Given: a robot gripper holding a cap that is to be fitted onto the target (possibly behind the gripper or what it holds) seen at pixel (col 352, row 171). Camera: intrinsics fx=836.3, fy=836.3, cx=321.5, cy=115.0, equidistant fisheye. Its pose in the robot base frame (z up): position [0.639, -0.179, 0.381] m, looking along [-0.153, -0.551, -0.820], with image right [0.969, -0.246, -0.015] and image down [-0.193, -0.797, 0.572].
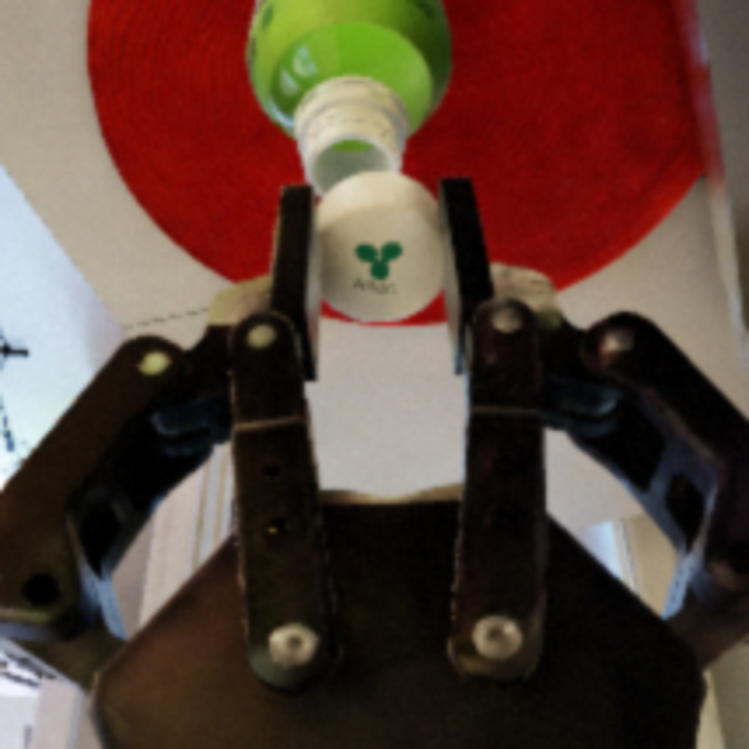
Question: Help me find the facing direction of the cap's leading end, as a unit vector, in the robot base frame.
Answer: [-0.04, -0.26, -0.96]
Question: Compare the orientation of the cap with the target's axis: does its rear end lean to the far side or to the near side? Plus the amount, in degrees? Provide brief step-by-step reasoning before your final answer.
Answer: Leading end at (378, 229)
10 mm back along its center line: (379, 250)
If it were straight, that would be at (379, 259)
The difference has a component of 8.6 px to the near side
At about 3.25 px/mm, that's 8.6 / 3.25 = 2.6 mm
Its rear end leans asin(2.6 / 10) = 15° that way, so its leading end points to the far side
=> Near side, 15°
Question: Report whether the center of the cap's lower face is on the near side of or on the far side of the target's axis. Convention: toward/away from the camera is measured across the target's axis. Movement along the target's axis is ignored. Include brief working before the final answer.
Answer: Leading end at (378, 229), target at (352, 171)
Gap along the axis ≈ 30.9 mm
Pushed straight on, it lands at (373, 147)
Its miss has a component of 22.9 px to the near side
Scale that way ≈ 3.03 px/mm
Offset = 22.9 / 3.03 = 7.6 mm
=> Near side
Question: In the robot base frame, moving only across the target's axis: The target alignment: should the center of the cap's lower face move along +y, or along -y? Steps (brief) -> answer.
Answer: Move right ≈ -5.8 mm, along [0.98, -0.19, 0.00]
Move to the far side ≈ 7.6 mm, along [-0.19, -0.98, 0.00]
y: -5.8 × -0.19 + 7.6 × -0.98 = -6.3 mm
=> -y
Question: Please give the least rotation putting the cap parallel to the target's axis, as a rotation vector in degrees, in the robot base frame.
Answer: [15, -2, 0]
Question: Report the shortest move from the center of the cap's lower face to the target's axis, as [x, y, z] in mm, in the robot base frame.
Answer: [-7.1, -6.4, 0.0]
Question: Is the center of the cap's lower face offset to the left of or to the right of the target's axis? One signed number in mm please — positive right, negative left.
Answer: 5.8
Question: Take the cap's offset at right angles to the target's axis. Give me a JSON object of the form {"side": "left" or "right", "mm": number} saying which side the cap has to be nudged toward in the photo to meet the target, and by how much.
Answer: {"side": "left", "mm": 5.8}
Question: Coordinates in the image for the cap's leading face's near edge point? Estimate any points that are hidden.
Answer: (376, 169)
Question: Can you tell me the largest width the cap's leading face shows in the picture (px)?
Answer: 131 px
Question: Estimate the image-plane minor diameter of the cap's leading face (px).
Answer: 115 px
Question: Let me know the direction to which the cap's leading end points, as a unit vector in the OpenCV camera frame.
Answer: [0.04, -0.33, 0.94]
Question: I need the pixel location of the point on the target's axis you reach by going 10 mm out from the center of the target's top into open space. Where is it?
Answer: (352, 196)
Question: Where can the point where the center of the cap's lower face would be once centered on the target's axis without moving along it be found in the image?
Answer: (354, 253)
